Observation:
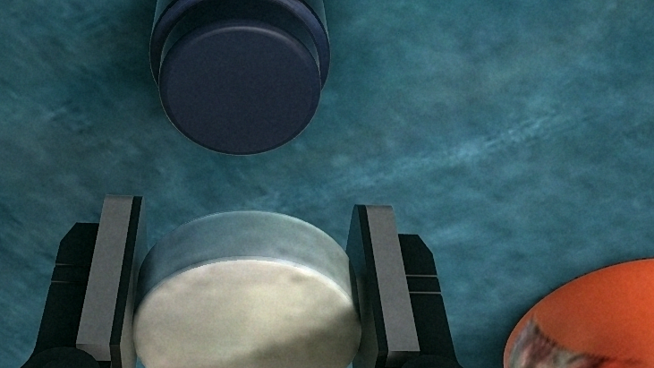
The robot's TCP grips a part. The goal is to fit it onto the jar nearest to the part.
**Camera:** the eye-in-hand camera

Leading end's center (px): (247, 289)

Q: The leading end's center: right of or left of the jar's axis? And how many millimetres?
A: 1.7 mm right

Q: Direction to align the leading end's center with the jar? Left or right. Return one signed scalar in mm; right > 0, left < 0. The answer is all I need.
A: -1.7
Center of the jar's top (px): (240, 95)
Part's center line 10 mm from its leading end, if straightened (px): (247, 331)
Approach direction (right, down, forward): [-0.04, -0.71, 0.70]

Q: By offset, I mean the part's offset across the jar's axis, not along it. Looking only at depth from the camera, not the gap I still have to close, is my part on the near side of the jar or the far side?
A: It's on the far side.
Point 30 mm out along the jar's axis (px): (239, 189)
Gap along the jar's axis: 44.7 mm

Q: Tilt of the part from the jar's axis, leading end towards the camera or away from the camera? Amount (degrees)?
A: 1° away
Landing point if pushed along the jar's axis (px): (247, 138)
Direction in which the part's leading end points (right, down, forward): [-0.04, -0.71, 0.71]
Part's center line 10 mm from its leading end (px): (247, 330)
